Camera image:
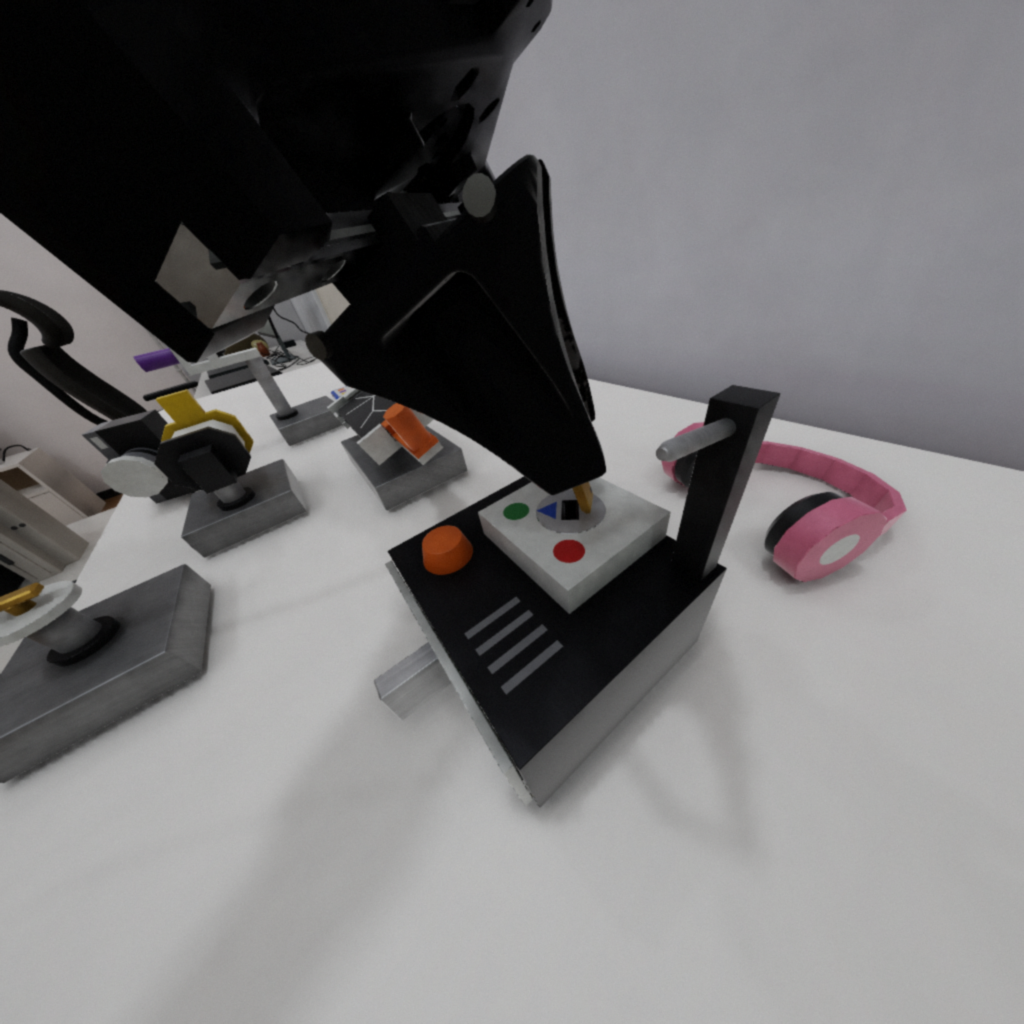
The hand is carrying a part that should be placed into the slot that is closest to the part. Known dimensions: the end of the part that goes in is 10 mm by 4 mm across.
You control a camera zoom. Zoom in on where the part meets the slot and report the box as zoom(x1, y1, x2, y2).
zoom(540, 450, 640, 550)
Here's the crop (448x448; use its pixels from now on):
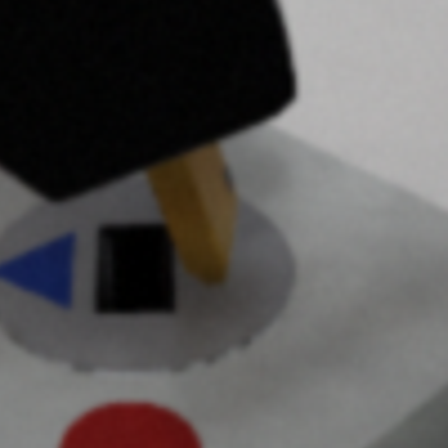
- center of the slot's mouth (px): (134, 267)
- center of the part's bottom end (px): (221, 256)
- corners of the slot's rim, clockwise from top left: (104, 229), (166, 227), (167, 307), (102, 309)
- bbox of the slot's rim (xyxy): [102, 227, 167, 309]
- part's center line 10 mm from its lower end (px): (191, 178)
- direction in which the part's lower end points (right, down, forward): [0.41, 0.71, 0.57]
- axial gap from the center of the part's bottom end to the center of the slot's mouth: 1.1 mm
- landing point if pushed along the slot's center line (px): (221, 265)
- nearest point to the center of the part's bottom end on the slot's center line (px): (134, 258)
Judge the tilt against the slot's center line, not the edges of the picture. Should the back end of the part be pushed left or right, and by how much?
Right, 16°
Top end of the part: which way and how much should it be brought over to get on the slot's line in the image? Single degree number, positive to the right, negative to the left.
16°
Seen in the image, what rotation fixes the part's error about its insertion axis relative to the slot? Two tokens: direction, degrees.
anticlockwise 9
